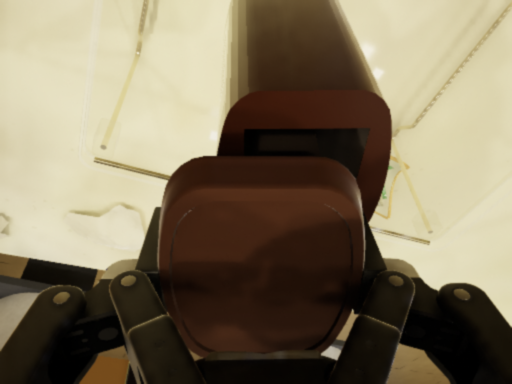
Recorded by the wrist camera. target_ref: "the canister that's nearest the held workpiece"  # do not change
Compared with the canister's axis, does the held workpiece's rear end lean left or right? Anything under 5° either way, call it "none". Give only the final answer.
none
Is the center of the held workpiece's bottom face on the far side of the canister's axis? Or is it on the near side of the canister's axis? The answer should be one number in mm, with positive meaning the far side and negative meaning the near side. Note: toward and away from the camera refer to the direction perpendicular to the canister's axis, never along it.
10.8
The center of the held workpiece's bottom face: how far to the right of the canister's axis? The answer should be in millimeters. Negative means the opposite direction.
-17.2
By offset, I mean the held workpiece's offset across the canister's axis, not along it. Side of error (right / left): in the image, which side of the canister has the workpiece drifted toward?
Left
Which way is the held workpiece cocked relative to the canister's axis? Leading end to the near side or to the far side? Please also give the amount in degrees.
far side, 6.1°
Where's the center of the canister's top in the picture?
(299, 194)
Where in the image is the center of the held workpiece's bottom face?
(259, 265)
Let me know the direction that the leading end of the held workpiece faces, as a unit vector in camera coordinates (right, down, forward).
[-0.01, -0.64, 0.77]
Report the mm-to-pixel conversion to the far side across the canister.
1.8
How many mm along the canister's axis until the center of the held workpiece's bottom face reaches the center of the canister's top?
23.8 mm
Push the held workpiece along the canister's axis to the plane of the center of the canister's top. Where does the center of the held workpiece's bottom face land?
(257, 216)
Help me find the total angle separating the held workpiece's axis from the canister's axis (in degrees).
6.1°
